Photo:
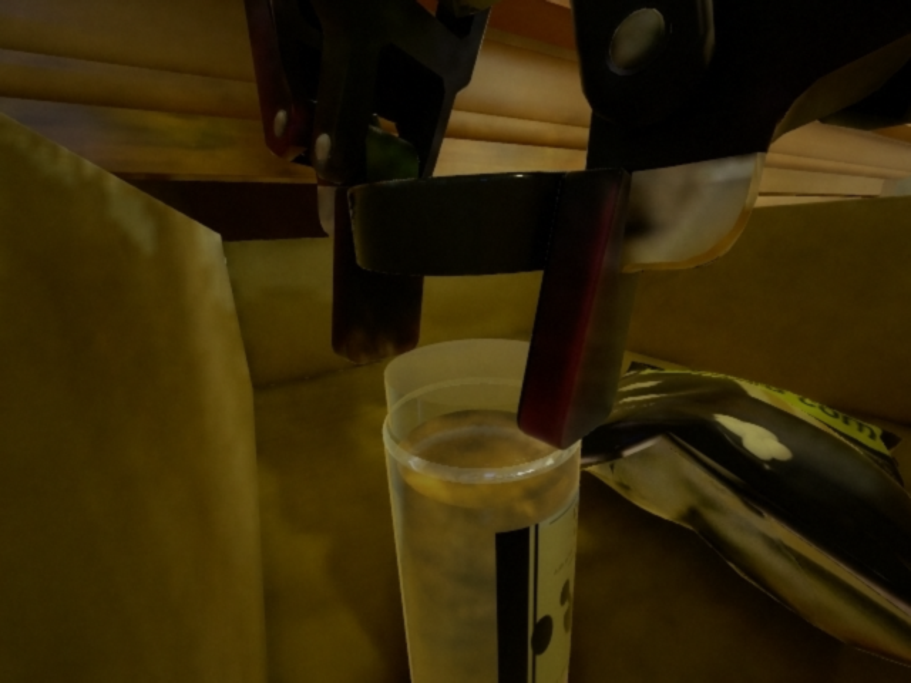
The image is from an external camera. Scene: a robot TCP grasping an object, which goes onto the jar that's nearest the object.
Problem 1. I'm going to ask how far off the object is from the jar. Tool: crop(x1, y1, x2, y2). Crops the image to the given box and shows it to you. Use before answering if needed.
crop(230, 140, 610, 520)
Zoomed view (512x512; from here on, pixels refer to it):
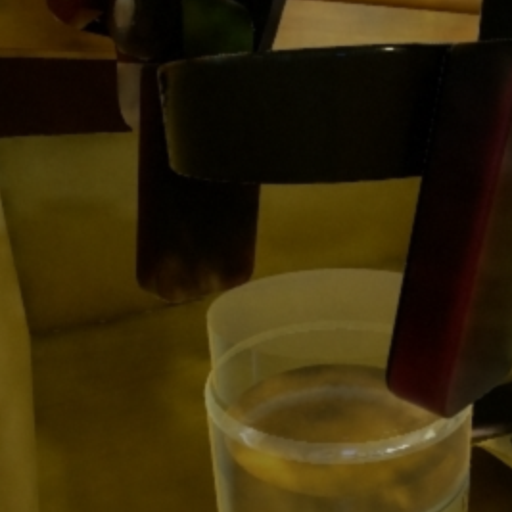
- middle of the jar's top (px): (334, 301)
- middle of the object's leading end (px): (331, 154)
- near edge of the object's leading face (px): (332, 184)
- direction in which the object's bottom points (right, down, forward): [0.05, 0.93, 0.36]
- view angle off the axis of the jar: 70 degrees
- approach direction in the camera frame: [0.04, 0.96, 0.29]
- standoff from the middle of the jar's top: 22 mm
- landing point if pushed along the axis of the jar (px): (334, 302)
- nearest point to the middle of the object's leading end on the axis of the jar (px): (330, 154)

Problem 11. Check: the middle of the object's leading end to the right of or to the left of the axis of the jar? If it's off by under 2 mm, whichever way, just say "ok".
ok

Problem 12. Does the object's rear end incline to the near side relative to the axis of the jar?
yes
